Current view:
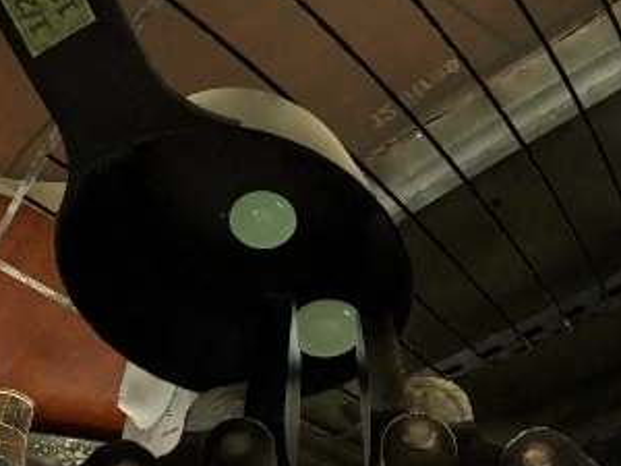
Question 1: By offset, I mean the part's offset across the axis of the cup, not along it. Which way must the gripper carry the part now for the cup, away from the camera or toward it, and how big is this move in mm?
Toward the camera, 2.3 mm.
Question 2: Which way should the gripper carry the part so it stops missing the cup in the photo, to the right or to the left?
It should carry it to the left.
